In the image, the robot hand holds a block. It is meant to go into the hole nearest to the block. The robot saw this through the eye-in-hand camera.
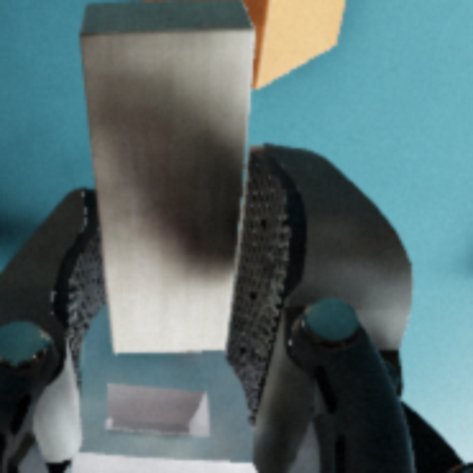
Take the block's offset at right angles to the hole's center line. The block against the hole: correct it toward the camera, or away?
toward the camera

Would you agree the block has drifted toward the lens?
No

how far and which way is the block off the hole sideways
6 mm left

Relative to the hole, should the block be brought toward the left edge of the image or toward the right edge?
It should be brought toward the right edge.

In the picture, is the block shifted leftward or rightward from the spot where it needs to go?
It's shifted leftward.

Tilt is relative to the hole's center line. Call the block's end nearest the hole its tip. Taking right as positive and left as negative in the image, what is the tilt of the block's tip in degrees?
12°

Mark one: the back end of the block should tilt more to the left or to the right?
right

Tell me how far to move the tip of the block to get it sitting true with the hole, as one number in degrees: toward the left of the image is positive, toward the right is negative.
12°
